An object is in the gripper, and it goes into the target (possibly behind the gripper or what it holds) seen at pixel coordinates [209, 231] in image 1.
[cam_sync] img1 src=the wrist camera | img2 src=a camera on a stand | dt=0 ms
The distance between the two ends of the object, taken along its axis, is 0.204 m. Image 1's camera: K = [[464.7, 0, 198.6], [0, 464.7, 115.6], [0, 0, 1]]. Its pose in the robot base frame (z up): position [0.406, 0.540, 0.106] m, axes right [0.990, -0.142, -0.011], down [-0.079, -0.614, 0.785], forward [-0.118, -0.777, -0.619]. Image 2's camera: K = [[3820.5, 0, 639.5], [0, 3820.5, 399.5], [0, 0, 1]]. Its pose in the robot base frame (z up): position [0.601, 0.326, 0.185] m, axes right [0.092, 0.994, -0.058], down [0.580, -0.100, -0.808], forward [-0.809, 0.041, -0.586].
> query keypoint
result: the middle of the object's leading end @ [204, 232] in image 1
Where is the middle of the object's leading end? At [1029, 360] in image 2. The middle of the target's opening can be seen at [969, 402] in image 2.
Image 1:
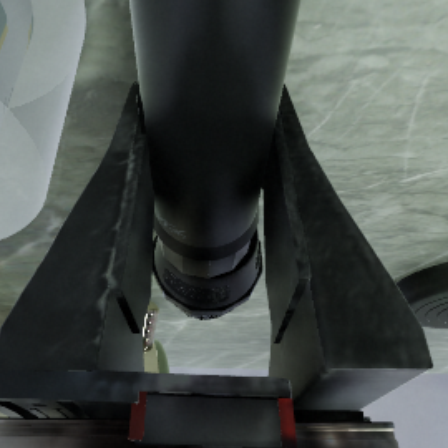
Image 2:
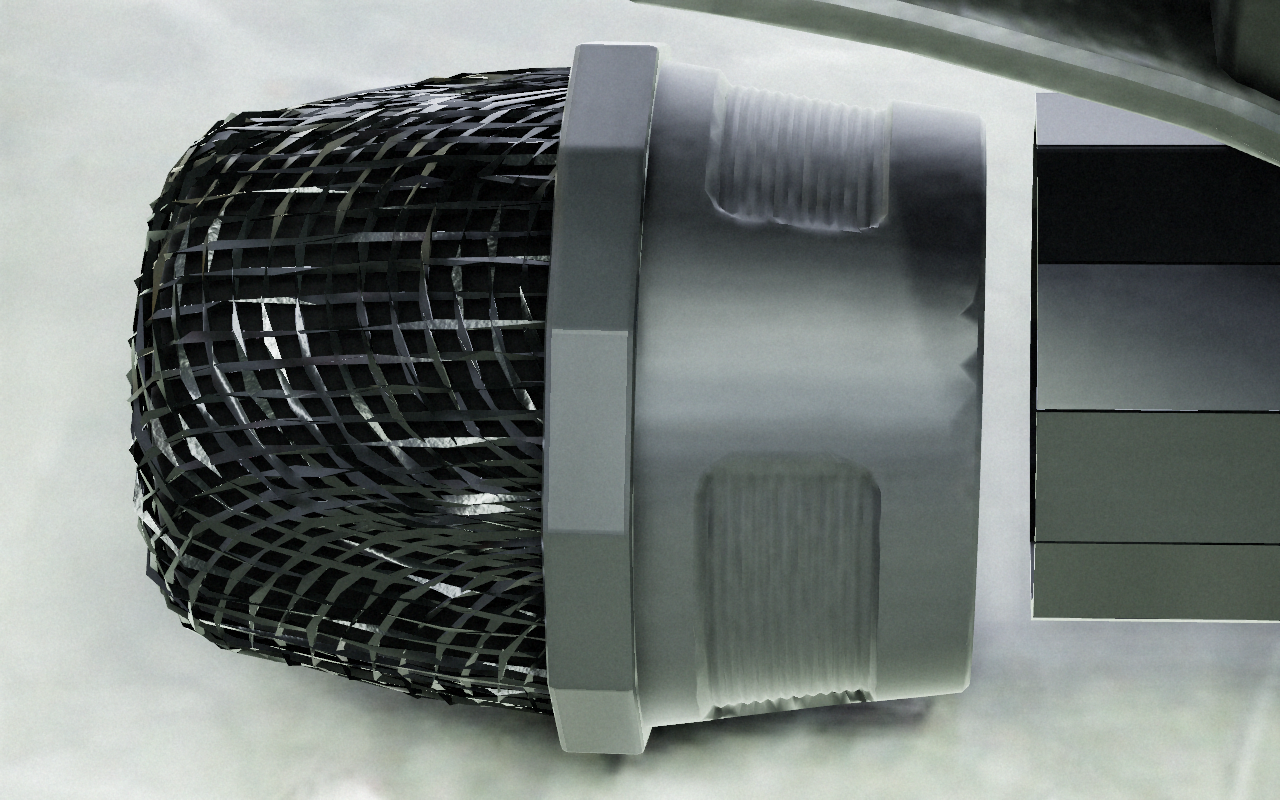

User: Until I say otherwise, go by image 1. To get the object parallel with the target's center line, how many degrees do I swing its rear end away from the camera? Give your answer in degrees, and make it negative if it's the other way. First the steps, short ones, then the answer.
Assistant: Leading end at [204, 232]
50 mm back along its center line: [206, 165]
If it were straight, that would be at [208, 161]
The difference has a component of 4.2 px closer to the camera
At about 2.56 px/mm, that's 4.2 / 2.56 = 1.6 mm
Its rear end leans asin(1.6 / 50) = 2° that way, so its leading end points farther from the camera
Final answer: 2
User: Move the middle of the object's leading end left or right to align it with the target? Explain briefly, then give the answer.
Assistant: Leading end at [204, 232], target at [209, 231]
Gap along the axis ≈ 4.2 mm
Pushed straight in, it lands at [203, 236]
Its miss has a component of 4.9 px left
Scale that way ≈ 2.41 px/mm
Offset = 4.9 / 2.41 = 2.0 mm
Final answer: right
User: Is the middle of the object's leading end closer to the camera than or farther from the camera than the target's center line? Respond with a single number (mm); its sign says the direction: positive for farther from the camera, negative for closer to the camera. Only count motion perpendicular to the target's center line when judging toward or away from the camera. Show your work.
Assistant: Image 1: leading end at [204, 232], target at [209, 231]
Image 2: leading end at [1029, 360], target at [969, 402]
Let g be the gap along the axis, d the offset away from image 1's camera, and s the offset to the right in image 1
s ≈ -2.0 mm
In image 1 it looks -0.3 mm out along the axis: 0.45 g + 0.89 d + 0.01 s = -0.3
In image 2 it looks 4.1 mm out along the axis: 1.0 g - 0.01 d + 0.02 s = 4.1
Solving: g = 4.1 mm, d = -2.4 mm
Final answer: -2.4
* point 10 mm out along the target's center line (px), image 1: [210, 220]
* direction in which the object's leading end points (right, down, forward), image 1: [-0.01, 0.62, 0.78]
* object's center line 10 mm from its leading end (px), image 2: [1171, 359]
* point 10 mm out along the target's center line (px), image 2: [1111, 406]
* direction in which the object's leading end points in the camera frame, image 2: [-1.00, 0.01, 0.08]
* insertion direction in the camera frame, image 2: [-1.00, -0.03, 0.07]
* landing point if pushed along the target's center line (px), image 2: [970, 358]
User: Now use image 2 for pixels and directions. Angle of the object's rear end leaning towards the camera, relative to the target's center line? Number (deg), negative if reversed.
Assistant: 1
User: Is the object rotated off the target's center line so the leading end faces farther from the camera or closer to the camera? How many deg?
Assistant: 1 degree farther
